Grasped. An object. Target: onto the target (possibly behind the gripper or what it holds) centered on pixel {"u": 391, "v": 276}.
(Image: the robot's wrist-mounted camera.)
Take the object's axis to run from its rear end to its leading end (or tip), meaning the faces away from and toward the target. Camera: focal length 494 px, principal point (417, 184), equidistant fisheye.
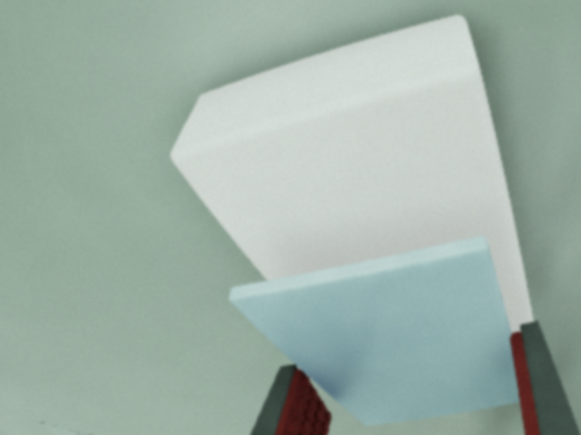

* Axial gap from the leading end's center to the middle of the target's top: 1.43 cm
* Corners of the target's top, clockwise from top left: (164, 157), (479, 65), (537, 343), (349, 374)
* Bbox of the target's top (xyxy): [164, 65, 537, 374]
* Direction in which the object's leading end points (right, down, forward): [-0.06, -0.69, 0.73]
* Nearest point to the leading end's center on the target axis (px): (391, 324)
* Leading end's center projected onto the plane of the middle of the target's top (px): (406, 309)
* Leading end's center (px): (407, 354)
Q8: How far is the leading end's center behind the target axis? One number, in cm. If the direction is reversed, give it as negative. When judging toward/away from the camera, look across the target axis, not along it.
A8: 1.62
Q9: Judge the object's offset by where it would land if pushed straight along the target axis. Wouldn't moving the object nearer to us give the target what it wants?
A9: Yes
